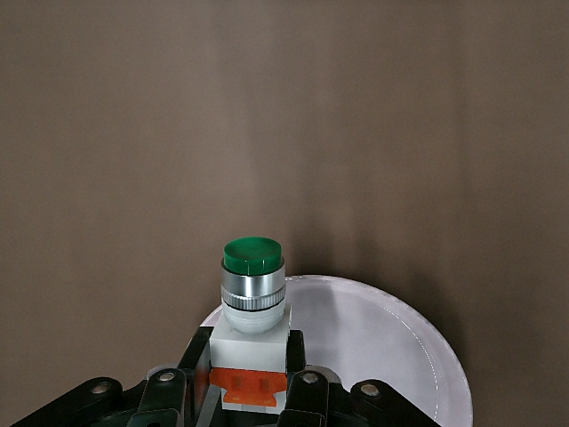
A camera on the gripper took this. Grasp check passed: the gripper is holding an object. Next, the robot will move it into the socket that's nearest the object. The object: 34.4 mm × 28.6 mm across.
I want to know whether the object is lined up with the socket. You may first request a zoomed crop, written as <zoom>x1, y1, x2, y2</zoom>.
<zoom>110, 117, 420, 427</zoom>
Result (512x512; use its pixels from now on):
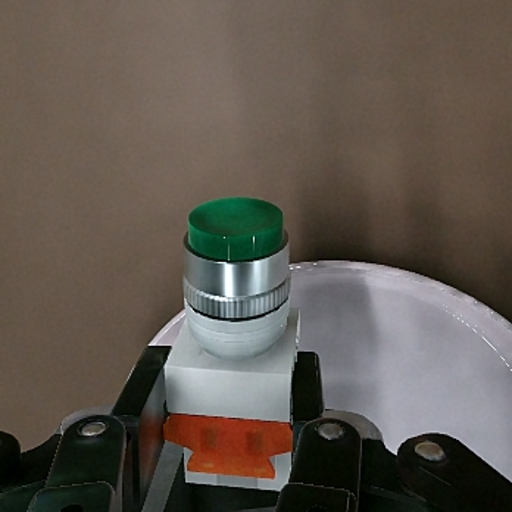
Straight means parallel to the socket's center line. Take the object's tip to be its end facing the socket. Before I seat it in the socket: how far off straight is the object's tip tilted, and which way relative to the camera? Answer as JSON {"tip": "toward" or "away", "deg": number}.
{"tip": "away", "deg": 11.4}
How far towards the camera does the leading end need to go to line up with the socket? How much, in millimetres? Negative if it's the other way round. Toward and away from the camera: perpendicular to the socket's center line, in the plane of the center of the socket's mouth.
-14.7
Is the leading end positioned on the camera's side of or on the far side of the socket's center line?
Camera's side
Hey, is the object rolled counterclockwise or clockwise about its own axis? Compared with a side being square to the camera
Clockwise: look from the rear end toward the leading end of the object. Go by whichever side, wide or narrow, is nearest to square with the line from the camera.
Clockwise
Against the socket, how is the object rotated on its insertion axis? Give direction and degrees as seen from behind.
Clockwise 3.1°
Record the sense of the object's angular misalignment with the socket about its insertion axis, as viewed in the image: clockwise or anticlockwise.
clockwise
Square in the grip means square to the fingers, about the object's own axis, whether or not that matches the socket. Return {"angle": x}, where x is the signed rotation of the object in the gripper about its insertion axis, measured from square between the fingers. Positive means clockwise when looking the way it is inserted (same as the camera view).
{"angle": 5.6}
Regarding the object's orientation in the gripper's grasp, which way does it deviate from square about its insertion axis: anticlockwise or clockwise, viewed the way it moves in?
Clockwise
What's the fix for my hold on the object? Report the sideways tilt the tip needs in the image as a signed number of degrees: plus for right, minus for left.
7.3°
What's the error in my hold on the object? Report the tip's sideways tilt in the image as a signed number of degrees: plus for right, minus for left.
-7.3°
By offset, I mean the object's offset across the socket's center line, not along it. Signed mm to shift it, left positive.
4.1 mm
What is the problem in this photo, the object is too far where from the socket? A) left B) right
B
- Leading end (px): (240, 472)
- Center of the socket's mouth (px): (227, 475)
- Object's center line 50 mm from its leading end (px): (238, 326)
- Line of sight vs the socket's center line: 52.8°
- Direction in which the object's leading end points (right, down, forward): [-0.01, 0.94, 0.33]
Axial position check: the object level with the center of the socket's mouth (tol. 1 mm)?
No
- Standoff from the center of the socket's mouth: 11.0 mm
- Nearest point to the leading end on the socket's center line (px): (221, 445)
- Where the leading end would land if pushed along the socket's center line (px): (246, 505)
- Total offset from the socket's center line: 15.3 mm
